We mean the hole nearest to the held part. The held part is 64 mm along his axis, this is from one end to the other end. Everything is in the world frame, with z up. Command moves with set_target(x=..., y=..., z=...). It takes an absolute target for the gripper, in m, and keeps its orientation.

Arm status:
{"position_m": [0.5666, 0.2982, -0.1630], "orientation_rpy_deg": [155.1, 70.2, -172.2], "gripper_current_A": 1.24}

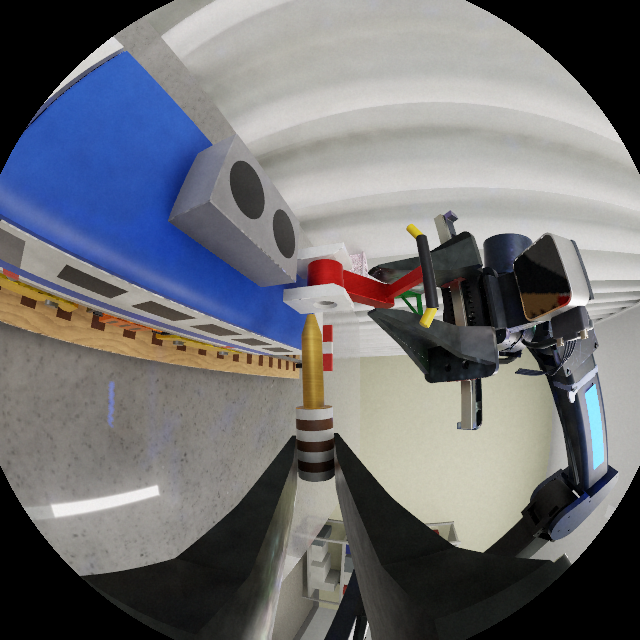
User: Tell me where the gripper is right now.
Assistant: [0.5666, 0.2982, -0.1630]
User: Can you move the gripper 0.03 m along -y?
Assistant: set_target(x=0.5666, y=0.2682, z=-0.1630)
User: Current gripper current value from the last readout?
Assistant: 1.24 A
